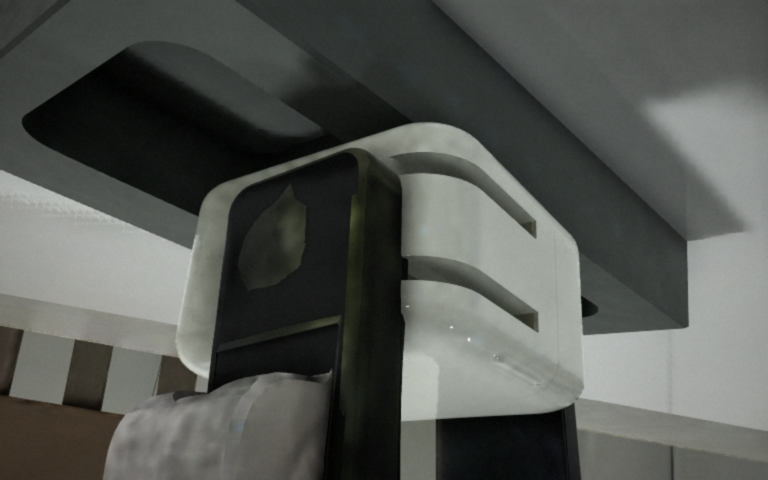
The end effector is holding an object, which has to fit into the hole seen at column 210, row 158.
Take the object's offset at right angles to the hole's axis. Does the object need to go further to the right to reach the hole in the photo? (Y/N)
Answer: N
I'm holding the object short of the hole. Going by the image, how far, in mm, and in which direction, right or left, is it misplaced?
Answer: 29 mm, right
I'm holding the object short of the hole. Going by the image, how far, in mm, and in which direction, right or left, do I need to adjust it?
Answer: 29 mm, left
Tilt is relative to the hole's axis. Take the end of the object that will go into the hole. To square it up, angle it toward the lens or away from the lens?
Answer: Toward the lens
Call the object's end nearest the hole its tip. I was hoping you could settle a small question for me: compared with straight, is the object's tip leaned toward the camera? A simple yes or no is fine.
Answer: No
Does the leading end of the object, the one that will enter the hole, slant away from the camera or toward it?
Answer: away
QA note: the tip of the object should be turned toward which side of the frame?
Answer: Right
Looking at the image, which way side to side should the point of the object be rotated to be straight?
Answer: Right
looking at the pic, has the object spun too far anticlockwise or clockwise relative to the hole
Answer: clockwise
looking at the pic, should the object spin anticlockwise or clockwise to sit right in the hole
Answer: anticlockwise
